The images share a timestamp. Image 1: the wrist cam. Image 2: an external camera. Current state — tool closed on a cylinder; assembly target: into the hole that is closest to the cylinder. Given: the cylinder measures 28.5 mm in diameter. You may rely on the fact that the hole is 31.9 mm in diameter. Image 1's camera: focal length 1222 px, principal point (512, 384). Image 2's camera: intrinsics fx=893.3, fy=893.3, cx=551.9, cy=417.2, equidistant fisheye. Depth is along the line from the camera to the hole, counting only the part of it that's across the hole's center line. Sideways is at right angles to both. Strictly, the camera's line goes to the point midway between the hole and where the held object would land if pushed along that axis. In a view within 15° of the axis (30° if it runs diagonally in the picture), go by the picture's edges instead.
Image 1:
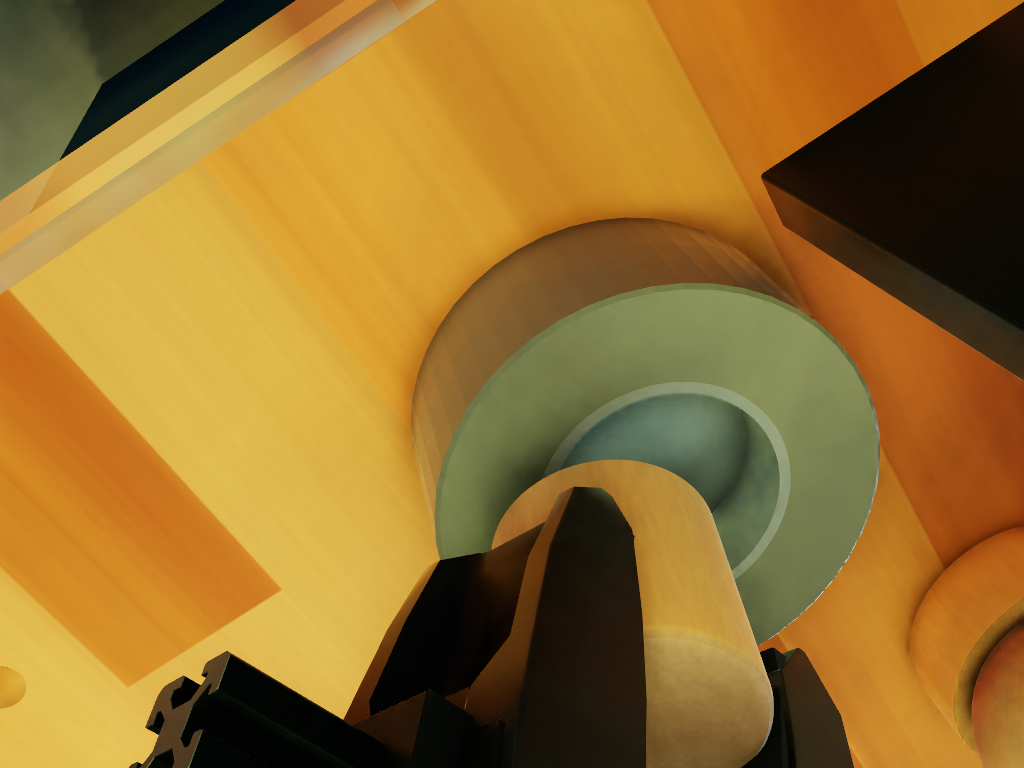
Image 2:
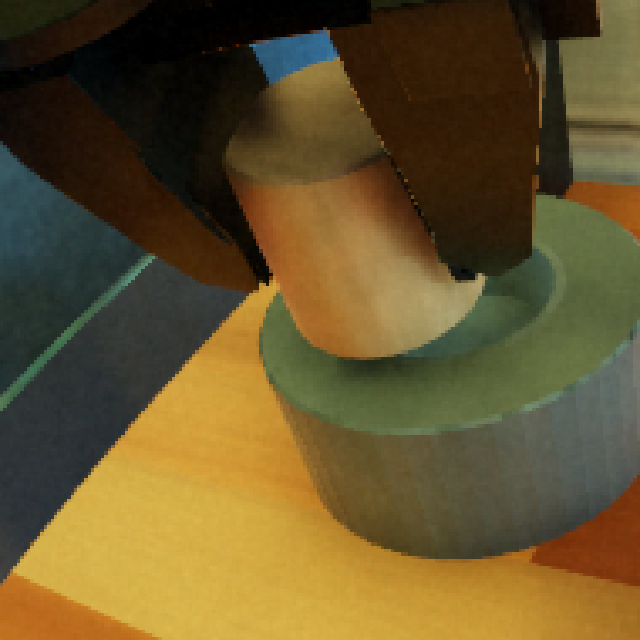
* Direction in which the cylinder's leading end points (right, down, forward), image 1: [-0.08, -0.53, 0.84]
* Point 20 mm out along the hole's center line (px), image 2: (425, 174)
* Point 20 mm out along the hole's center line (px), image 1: (715, 588)
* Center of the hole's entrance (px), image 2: (450, 289)
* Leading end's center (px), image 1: (604, 551)
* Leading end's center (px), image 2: (388, 282)
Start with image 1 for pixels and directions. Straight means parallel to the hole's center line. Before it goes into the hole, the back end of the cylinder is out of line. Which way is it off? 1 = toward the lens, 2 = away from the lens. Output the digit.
2
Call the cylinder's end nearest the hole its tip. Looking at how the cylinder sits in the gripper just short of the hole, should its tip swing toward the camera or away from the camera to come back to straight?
Its tip should swing 3° away from the camera.
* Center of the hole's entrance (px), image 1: (664, 501)
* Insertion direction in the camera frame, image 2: [0.11, 0.72, 0.68]
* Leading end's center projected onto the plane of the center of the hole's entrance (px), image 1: (589, 520)
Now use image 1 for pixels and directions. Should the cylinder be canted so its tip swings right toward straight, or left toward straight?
Left
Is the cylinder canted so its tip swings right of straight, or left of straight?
Right
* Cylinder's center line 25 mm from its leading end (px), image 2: (338, 140)
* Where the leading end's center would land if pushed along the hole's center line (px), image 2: (399, 324)
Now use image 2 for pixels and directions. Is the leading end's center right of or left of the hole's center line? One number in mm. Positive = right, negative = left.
-8.6
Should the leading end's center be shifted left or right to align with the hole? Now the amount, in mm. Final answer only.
Right, 8.6 mm
